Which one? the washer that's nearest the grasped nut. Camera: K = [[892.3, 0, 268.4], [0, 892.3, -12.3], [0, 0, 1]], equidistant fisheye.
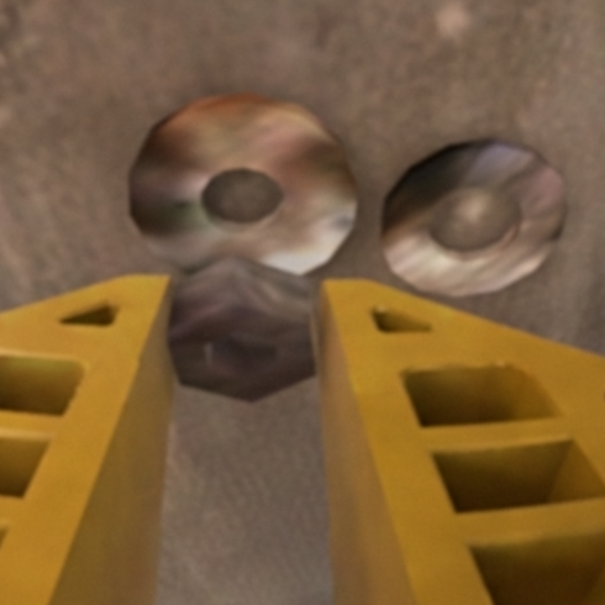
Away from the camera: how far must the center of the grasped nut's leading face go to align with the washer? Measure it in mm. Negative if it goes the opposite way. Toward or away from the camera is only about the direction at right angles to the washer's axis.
-0.4

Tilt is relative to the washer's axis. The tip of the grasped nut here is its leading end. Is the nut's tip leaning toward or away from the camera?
It's leaning toward the camera.

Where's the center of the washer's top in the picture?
(242, 202)

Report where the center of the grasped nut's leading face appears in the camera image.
(243, 309)

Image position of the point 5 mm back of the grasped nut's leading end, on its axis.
(242, 343)

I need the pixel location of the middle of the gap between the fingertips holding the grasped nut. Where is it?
(243, 312)

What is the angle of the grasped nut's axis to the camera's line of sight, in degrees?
49°

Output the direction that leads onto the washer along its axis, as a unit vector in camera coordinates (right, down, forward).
[-0.03, -0.39, 0.92]

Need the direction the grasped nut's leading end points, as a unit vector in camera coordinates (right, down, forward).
[0.00, -0.47, 0.88]

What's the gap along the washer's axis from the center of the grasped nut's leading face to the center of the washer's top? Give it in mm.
19.6 mm

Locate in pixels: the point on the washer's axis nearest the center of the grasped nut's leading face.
(242, 306)

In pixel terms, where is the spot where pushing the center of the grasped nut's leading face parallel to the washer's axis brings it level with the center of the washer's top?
(243, 204)
